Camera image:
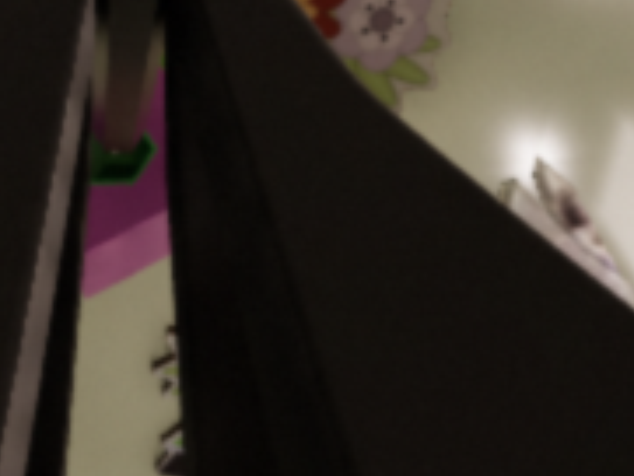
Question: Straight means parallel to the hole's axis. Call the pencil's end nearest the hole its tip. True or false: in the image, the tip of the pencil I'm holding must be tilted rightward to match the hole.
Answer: True
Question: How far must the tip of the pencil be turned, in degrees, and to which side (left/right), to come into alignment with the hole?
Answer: 3 degrees, right
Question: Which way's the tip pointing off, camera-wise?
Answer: Away from the camera.
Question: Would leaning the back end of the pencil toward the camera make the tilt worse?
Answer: Yes
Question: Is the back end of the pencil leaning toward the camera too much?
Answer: Yes
